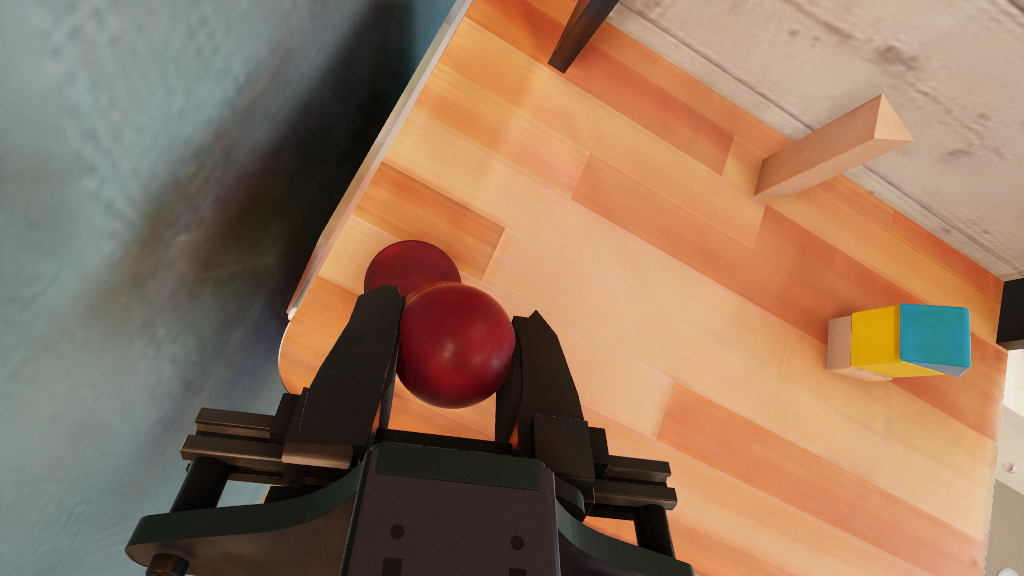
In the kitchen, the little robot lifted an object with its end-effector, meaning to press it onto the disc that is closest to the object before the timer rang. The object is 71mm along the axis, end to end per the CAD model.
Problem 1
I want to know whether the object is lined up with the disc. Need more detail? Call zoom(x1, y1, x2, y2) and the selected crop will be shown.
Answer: zoom(270, 100, 680, 510)
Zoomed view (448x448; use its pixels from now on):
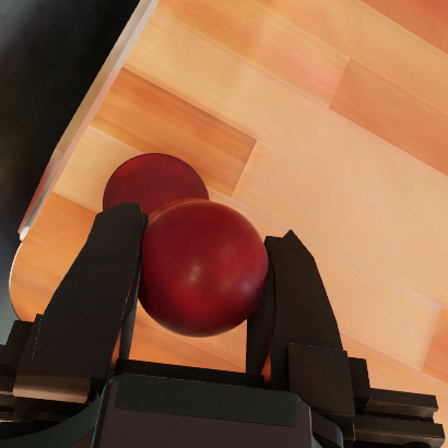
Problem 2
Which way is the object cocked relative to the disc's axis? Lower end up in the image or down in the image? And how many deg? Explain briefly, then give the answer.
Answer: Lower end at [192, 260]
50 mm back along its center line: [200, 267]
If it were straight, that would be at [238, 236]
The difference has a component of 31.8 px down in the image
At about 4.17 px/mm, that's 31.8 / 4.17 = 7.6 mm
Its top leans asin(7.6 / 50) = 9° that way, so its lower end points up in the image
Answer: Up, 9°
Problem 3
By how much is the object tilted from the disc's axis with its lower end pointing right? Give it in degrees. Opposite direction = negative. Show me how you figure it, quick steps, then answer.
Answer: Lower end at [192, 260]
50 mm back along its center line: [200, 267]
If it were straight, that would be at [238, 236]
The difference has a component of 35.4 px left
At about 4.07 px/mm, that's 35.4 / 4.07 = 8.7 mm
Its top leans asin(8.7 / 50) = 10° that way, so its lower end points right
Answer: 10
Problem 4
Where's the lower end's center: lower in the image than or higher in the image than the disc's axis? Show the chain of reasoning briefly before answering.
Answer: Lower end at [192, 260], disc at [158, 204]
Gap along the axis ≈ 34.6 mm
Pushed straight on, it lands at [172, 271]
Its miss has a component of 66.3 px down in the image
Scale that way ≈ 2.68 px/mm
Offset = 66.3 / 2.68 = 24.7 mm
Answer: Lower
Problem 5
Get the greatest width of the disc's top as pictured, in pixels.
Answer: 110 px
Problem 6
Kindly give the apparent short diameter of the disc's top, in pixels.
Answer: 104 px
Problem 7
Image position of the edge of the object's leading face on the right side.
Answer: [254, 263]
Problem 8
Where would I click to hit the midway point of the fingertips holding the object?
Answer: [202, 245]
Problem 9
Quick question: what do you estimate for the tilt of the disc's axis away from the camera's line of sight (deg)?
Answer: 15°
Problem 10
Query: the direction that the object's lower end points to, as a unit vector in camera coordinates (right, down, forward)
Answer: [-0.15, 0.05, 0.99]
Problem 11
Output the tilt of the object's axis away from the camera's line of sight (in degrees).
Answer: 3°
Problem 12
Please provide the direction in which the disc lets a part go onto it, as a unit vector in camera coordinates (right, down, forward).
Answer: [-0.32, 0.20, 0.93]
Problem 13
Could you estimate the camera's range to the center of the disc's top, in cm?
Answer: 23.4 cm
